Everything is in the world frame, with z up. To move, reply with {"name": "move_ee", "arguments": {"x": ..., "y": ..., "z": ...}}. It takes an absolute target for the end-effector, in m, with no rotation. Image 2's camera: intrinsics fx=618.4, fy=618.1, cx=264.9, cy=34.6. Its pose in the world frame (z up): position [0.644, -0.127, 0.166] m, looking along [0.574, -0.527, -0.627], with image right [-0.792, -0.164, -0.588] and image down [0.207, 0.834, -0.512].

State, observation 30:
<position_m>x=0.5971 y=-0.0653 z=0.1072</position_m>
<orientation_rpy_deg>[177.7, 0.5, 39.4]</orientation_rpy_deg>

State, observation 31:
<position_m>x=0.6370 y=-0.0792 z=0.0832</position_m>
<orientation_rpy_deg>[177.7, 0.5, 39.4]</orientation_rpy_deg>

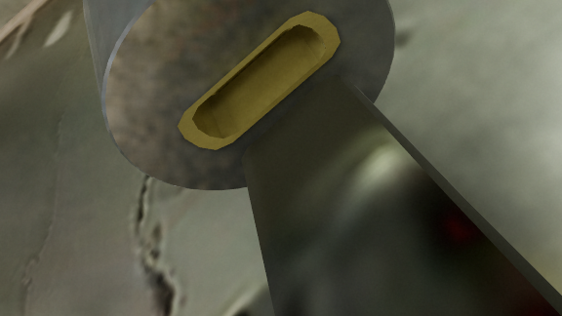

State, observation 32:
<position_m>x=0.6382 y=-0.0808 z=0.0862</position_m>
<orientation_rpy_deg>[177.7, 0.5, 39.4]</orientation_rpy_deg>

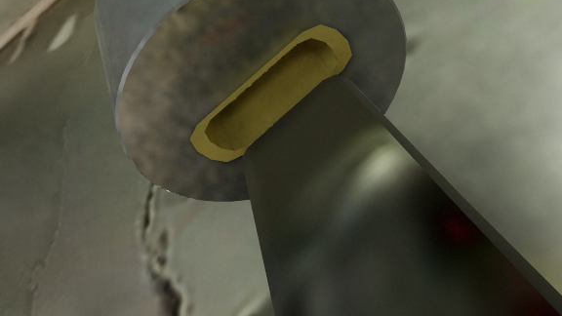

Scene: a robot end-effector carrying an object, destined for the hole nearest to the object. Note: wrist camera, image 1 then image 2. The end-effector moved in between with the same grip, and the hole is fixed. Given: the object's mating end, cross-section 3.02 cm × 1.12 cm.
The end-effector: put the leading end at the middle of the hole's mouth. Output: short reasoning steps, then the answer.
Now at x=0.6382 y=-0.0808 z=0.0862
Move by x=0.0054 y=-0.0058 z=0.0041
x: 0.6382 + 0.0054 = 0.6436
y: -0.0808 - 0.0058 = -0.0866
z: 0.0862 + 0.0041 = 0.0903
Answer: {"name": "move_ee", "arguments": {"x": 0.6436, "y": -0.0866, "z": 0.0903}}
